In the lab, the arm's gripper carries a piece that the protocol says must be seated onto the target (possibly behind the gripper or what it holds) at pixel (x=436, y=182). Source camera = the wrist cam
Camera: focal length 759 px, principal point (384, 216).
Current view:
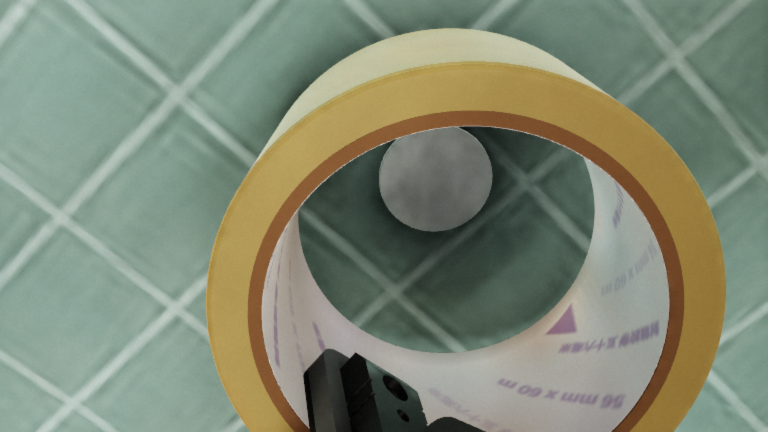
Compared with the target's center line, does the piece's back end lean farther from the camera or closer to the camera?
Closer
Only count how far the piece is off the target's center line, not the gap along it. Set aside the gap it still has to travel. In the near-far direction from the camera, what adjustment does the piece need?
Move it nearer the camera.
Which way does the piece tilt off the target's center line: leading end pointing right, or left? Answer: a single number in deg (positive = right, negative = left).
1
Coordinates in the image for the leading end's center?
(445, 222)
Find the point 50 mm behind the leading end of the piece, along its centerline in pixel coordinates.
(462, 314)
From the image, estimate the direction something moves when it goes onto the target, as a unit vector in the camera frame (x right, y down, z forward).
[-0.03, -0.40, 0.91]
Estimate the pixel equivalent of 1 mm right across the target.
4.0
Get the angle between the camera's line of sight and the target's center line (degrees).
22°
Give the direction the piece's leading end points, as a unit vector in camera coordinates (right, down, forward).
[0.01, -0.34, 0.94]
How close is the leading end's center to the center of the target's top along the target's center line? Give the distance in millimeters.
4.8 mm
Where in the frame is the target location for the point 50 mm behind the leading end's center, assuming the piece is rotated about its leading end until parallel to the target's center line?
(472, 331)
